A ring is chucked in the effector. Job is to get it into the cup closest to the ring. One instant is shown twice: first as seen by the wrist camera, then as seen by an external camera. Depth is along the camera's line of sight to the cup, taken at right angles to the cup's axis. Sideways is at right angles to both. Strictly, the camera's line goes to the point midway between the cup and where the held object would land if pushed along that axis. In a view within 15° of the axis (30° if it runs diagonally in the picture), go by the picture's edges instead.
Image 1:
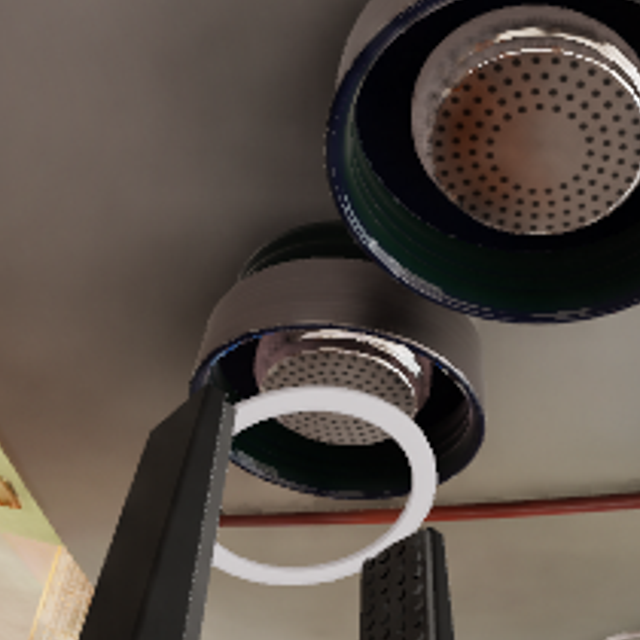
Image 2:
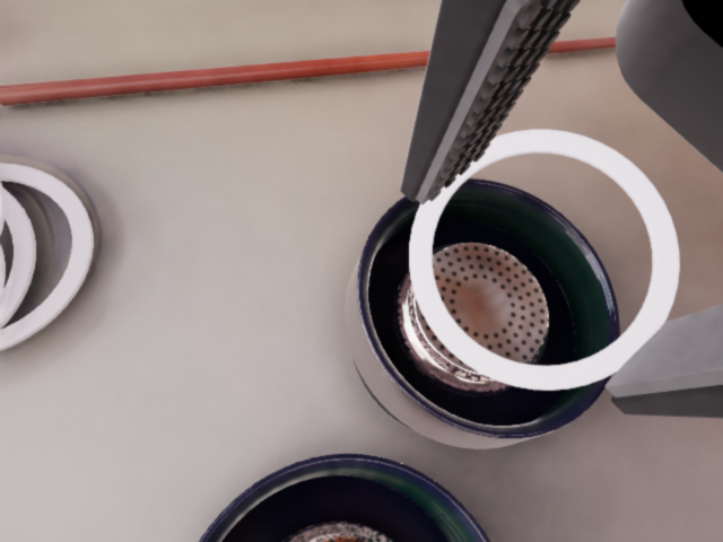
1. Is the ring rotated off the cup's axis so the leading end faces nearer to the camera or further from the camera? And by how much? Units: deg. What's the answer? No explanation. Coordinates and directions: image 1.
further, 18.7°
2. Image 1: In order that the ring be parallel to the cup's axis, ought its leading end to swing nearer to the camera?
yes
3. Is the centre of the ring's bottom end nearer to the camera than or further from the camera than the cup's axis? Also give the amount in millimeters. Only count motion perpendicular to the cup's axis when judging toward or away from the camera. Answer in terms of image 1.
further, 4 mm
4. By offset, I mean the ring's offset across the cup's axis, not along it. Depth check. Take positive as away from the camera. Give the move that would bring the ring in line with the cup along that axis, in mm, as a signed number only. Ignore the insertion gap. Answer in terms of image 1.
-4
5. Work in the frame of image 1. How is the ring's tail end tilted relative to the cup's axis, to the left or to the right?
right
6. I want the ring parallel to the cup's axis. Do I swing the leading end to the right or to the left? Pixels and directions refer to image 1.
right
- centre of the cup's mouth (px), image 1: (334, 426)
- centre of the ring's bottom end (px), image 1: (304, 494)
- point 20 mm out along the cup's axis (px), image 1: (322, 503)
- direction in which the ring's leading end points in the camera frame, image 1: [-0.08, -0.59, 0.81]
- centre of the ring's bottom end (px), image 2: (539, 256)
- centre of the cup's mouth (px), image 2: (493, 296)
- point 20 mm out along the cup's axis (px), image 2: (530, 262)
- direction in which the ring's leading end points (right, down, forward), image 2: [0.09, 0.13, 0.99]
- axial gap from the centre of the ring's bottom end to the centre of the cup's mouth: 16 mm
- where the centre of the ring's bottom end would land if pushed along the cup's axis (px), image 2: (510, 283)
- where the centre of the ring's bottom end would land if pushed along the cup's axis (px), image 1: (314, 433)
